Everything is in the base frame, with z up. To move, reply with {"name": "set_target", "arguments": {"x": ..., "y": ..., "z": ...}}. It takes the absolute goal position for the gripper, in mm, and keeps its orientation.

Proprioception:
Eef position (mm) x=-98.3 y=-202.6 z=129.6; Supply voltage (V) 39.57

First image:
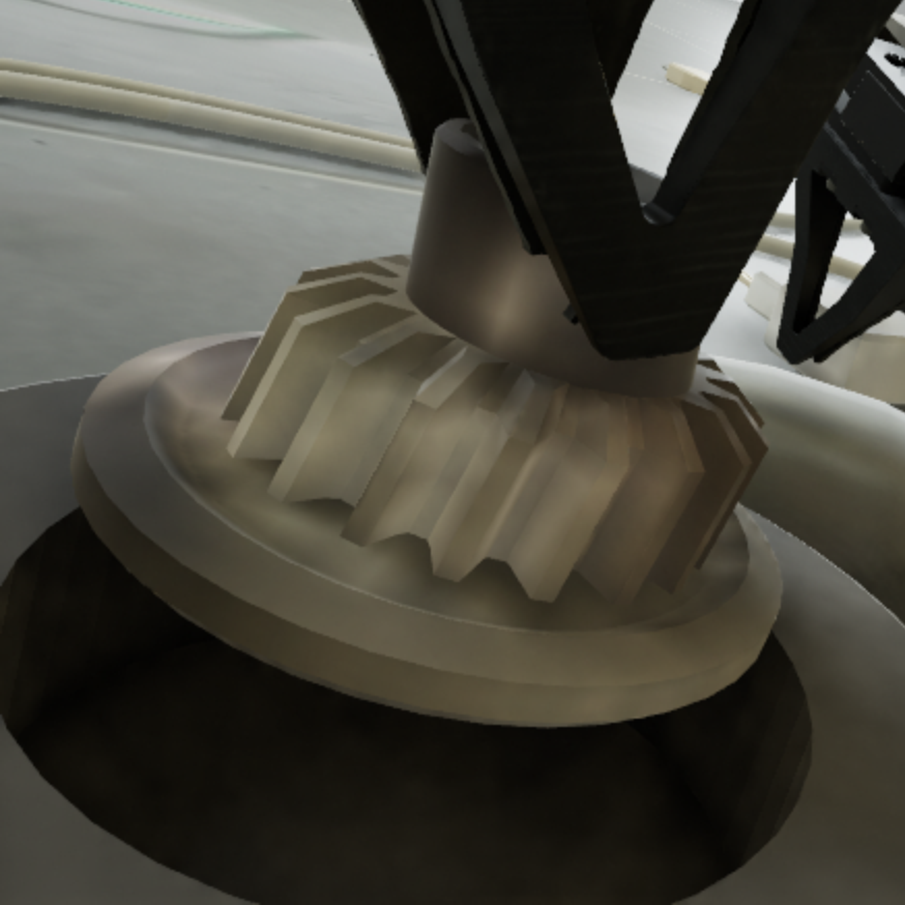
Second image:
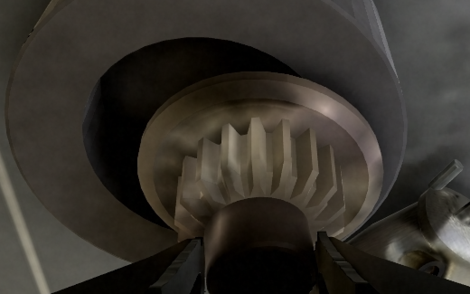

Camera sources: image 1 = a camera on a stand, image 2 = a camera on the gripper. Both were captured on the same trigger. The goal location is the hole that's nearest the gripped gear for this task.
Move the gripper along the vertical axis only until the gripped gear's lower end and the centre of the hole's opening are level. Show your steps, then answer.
Now at x=-98.3 y=-202.6 z=129.6
Move by x=0.0 y=0.0 z=-3.5
x: -98.3 + 0.0 = -98.3
y: -202.6 + 0.0 = -202.6
z: 129.6 - 3.5 = 126.1
Final answer: {"name": "set_target", "arguments": {"x": -98.3, "y": -202.6, "z": 126.1}}
